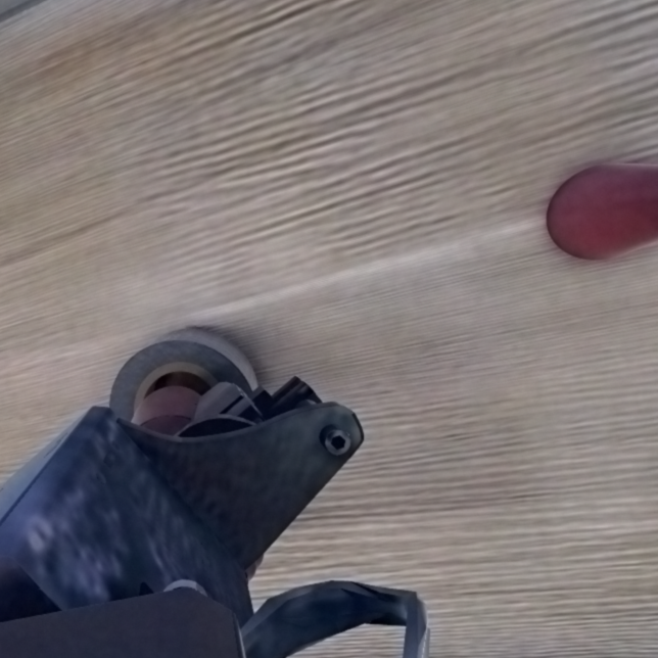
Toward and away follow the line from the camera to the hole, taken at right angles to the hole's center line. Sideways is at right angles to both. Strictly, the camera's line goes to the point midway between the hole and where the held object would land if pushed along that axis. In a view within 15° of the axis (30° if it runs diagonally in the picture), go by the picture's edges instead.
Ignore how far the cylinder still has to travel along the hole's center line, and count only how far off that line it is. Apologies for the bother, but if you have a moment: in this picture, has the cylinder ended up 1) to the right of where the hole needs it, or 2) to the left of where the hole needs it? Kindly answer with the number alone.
1
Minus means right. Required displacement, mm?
1 mm
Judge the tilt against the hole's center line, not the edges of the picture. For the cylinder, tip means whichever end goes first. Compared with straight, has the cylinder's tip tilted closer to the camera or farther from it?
Farther from the camera.
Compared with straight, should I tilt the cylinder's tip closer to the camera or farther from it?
Closer to the camera.
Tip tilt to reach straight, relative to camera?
8.8° toward the camera.
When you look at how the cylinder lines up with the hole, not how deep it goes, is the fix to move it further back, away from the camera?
No
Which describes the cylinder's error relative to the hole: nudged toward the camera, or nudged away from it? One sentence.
It's nudged away from the camera.
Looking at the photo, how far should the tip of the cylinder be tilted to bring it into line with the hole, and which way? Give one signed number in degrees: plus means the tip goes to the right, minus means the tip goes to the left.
7.8°
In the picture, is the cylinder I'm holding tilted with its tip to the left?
Yes
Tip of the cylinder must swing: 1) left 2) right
2
